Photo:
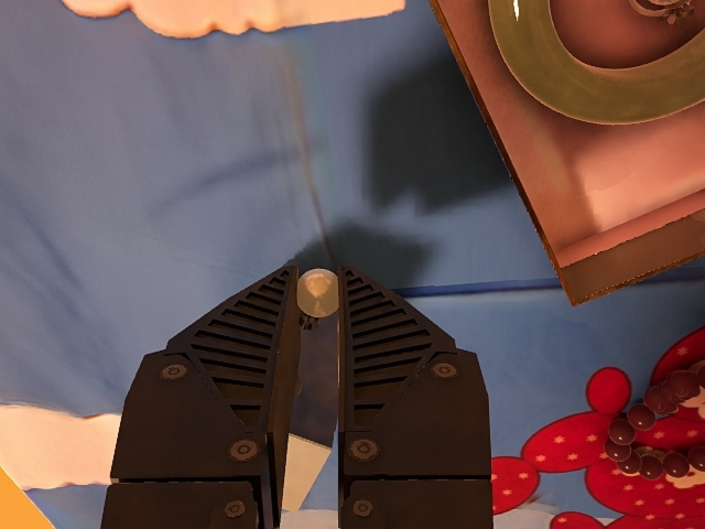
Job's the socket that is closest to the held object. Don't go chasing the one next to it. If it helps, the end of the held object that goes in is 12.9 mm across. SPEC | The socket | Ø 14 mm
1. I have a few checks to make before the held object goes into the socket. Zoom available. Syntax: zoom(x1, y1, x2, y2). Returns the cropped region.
zoom(160, 200, 360, 400)
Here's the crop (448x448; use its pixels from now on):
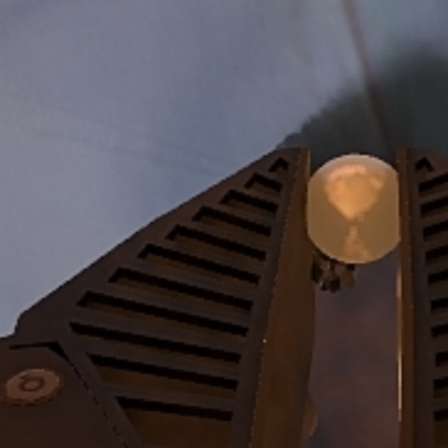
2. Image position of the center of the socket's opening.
[268, 407]
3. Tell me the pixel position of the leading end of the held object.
[322, 289]
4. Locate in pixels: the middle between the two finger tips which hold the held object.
[354, 247]
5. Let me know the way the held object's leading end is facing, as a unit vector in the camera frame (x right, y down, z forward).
[-0.33, 0.74, 0.59]
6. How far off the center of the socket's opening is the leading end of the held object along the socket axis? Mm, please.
19 mm
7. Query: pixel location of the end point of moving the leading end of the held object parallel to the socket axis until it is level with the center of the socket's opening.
[279, 388]
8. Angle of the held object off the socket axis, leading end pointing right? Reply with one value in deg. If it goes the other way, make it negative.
0.7
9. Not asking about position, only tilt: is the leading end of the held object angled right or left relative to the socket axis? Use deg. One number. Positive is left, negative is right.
-0.7
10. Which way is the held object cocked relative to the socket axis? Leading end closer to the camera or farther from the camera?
Farther
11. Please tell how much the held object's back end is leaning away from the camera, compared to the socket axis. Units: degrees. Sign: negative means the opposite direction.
-4.8
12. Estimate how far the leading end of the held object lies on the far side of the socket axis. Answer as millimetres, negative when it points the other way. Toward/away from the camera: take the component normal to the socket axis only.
4
